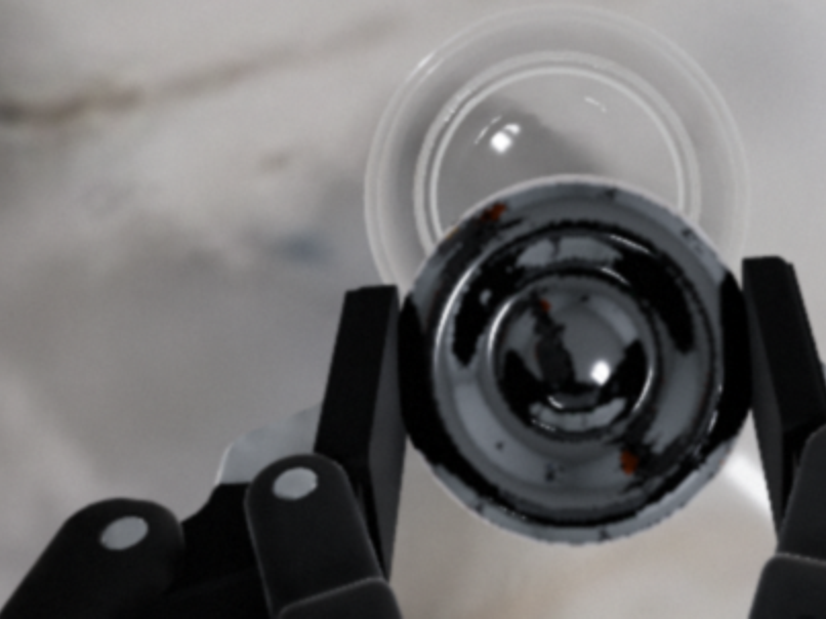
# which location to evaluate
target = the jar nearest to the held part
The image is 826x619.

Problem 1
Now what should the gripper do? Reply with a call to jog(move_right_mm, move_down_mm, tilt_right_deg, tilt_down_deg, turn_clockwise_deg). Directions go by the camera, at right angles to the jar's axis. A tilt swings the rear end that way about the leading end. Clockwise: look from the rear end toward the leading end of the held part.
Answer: jog(-2.5, -23.7, 1, 0, 0)
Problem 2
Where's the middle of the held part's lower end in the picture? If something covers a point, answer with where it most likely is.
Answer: x=574, y=351
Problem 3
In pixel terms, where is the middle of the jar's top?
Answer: x=557, y=193
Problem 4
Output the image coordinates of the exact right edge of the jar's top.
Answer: x=700, y=193
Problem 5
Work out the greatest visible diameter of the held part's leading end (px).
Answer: 360 px
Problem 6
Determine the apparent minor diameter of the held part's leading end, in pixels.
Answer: 350 px
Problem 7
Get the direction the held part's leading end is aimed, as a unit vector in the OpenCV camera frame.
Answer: [0.00, 0.13, 0.99]
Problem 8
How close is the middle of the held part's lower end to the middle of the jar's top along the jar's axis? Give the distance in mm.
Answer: Hard to tell when looking along the axis: roughly 14 to 40 mm. A look from the side would settle it.
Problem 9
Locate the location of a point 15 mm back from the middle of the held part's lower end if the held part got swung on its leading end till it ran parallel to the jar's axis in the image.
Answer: x=575, y=362
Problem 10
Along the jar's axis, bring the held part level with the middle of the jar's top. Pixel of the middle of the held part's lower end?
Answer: x=572, y=337
